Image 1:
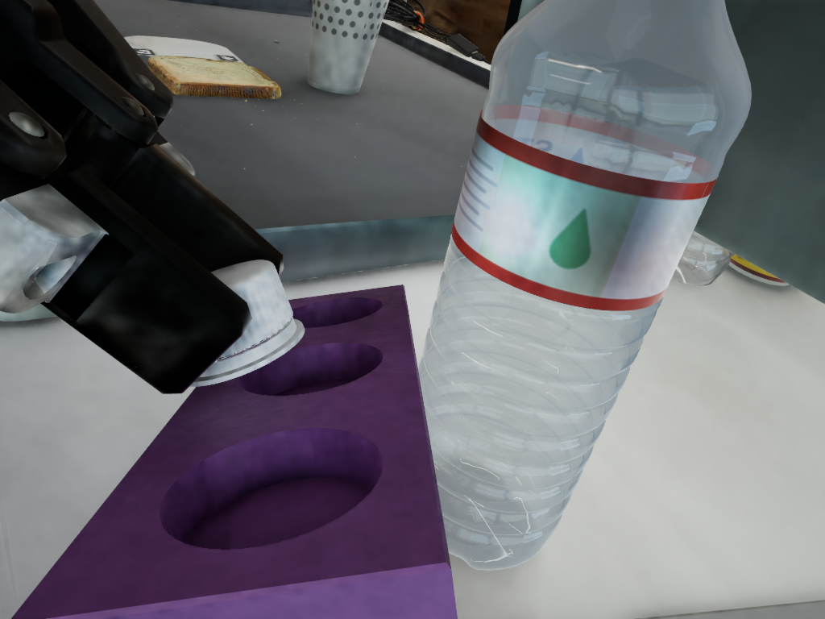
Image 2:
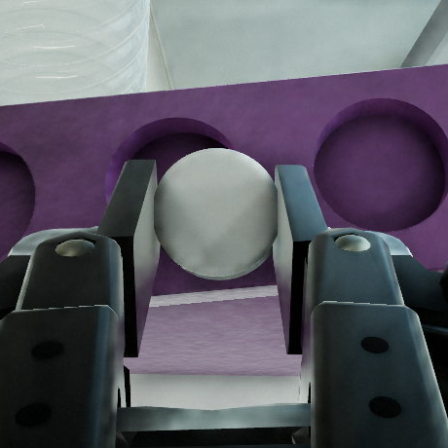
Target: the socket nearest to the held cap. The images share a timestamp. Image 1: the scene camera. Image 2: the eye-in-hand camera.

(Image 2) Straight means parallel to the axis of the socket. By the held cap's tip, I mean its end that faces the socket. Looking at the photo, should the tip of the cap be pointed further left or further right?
It should be pointed further right.

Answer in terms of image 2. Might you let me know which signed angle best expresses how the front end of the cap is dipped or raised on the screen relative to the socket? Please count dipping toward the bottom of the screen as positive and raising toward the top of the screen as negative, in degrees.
-9°

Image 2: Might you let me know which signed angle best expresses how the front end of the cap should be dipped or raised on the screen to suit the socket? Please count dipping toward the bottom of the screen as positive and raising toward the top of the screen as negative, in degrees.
+9°

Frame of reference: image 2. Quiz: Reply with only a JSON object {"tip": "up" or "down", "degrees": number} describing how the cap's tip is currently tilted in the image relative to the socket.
{"tip": "up", "degrees": 9}

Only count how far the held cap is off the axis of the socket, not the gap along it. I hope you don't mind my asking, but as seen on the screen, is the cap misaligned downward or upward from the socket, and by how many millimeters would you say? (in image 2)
Downward, 10.7 mm

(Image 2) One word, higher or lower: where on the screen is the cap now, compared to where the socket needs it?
lower

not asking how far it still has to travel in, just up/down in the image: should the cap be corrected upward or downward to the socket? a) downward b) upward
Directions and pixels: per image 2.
b

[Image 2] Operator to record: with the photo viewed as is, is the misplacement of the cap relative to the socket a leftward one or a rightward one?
Rightward
